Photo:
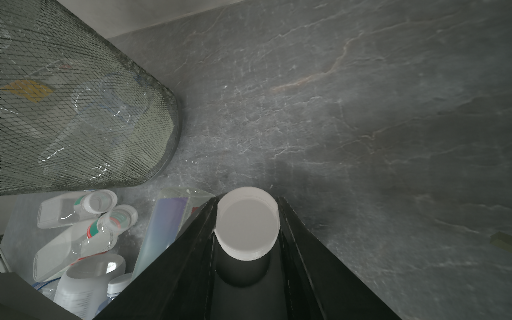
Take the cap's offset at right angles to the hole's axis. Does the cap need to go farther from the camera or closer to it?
Closer to the camera, by 8 mm.
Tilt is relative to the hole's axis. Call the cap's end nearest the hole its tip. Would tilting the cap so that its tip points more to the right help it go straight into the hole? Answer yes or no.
no
